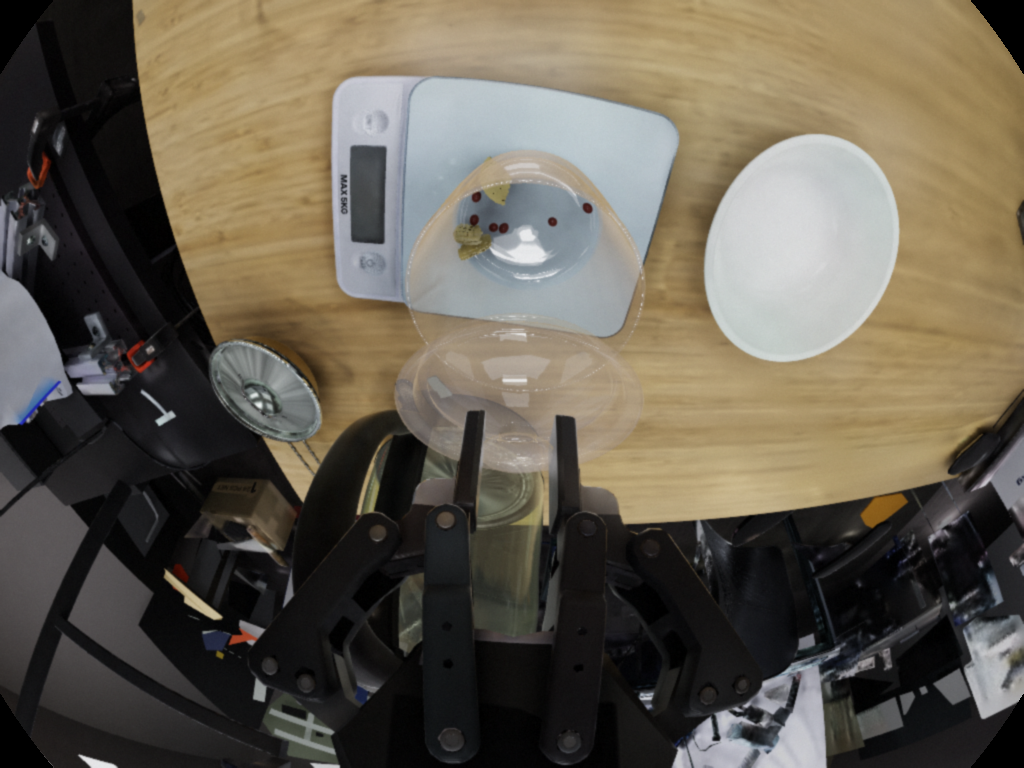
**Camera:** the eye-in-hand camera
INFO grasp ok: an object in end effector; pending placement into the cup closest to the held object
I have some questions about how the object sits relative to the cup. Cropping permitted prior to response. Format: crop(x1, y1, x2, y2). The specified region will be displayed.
crop(220, 50, 800, 630)
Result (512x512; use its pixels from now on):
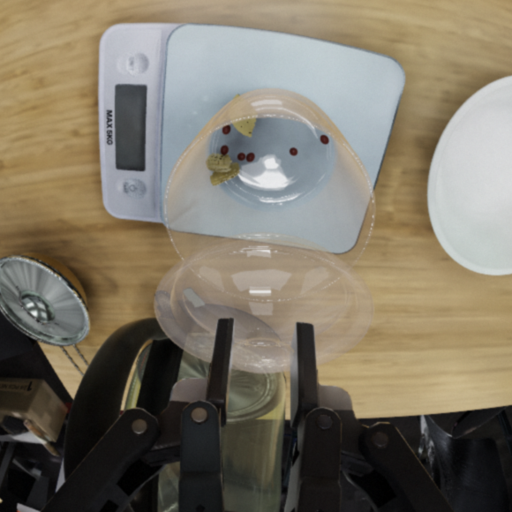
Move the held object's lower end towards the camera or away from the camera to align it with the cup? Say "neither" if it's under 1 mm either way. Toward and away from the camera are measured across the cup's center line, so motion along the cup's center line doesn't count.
towards
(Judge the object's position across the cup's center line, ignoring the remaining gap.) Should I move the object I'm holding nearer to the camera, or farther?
I should move it nearer.
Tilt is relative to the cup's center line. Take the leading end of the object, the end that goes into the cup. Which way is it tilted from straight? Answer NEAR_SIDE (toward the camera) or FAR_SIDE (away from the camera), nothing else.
NEAR_SIDE
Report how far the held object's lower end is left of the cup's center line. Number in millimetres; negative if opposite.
1
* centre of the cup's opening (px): (269, 220)
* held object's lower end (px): (264, 298)
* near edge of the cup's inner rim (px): (273, 116)
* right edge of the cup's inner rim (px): (370, 226)
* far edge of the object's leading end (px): (262, 343)
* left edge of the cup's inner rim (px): (167, 217)
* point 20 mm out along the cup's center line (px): (268, 245)
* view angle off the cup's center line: 28°
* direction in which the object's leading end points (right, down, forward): [0.04, -0.79, 0.61]
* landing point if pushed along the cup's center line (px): (264, 285)
